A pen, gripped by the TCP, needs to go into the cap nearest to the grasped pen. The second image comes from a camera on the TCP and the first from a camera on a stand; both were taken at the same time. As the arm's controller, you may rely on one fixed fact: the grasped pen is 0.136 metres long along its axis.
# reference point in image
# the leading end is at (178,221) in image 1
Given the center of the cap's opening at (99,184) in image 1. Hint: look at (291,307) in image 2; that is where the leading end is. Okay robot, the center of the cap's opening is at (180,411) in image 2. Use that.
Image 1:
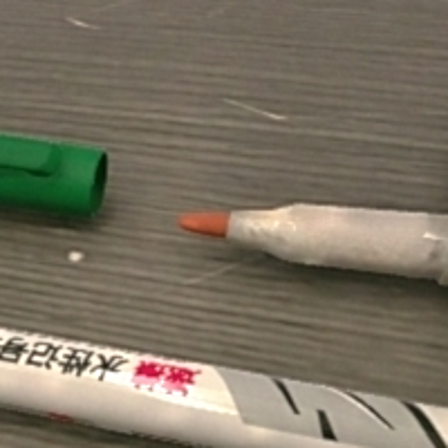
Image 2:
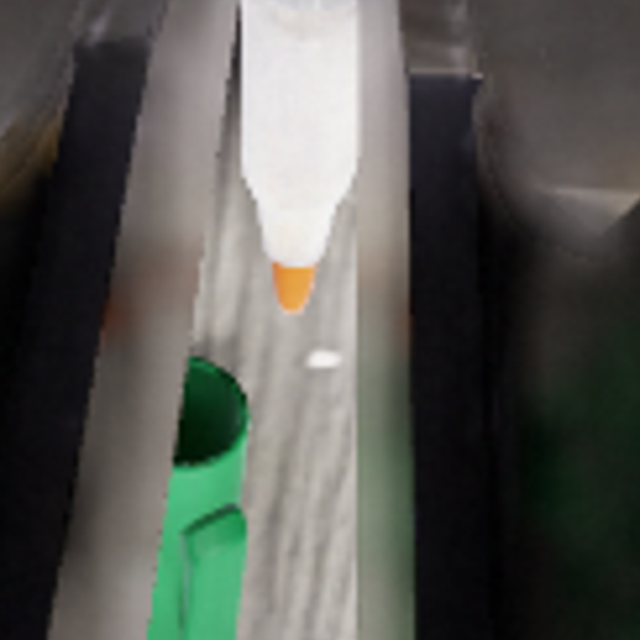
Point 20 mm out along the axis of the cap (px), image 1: (230,202)
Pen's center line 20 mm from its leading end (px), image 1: (321,235)
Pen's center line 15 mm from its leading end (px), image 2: (298,173)
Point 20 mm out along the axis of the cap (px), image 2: (200,243)
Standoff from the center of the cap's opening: 14 mm
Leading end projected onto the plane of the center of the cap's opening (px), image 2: (274,421)
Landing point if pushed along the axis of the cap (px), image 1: (86,208)

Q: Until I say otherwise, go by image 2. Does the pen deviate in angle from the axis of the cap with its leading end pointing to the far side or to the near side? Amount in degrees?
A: 1° to the far side

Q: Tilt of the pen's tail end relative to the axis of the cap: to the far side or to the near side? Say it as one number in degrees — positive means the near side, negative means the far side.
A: 1

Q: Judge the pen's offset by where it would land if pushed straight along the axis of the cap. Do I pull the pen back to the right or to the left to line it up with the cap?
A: left

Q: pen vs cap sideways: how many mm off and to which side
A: 7 mm, right

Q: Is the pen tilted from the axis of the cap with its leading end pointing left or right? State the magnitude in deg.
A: 4° right

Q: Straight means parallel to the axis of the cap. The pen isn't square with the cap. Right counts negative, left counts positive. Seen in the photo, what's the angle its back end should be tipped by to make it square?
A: -4°
